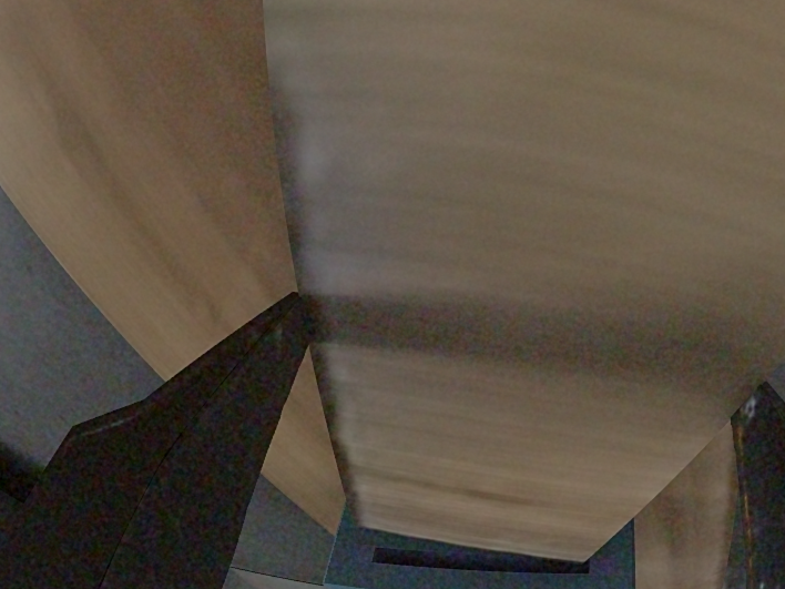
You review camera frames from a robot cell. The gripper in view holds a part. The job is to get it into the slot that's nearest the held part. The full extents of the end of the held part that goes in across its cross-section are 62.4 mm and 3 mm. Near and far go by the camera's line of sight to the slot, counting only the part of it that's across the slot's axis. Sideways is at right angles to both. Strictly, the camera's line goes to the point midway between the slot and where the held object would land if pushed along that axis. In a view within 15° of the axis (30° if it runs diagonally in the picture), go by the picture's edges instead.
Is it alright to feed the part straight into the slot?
No. Swing the part's tail end 13.4° left and 13.8° away from the camera, pivoting on its leading end. Then guide it straight in.

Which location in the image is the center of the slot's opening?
(476, 562)

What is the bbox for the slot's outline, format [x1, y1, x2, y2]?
[371, 547, 589, 573]

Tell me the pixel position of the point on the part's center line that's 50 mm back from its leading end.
(501, 459)

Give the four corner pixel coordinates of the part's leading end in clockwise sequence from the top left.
(356, 516), (581, 554), (581, 564), (353, 526)

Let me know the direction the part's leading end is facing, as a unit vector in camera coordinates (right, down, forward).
[-0.14, 0.57, 0.81]

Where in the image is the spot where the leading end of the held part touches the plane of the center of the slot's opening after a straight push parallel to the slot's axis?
(478, 562)
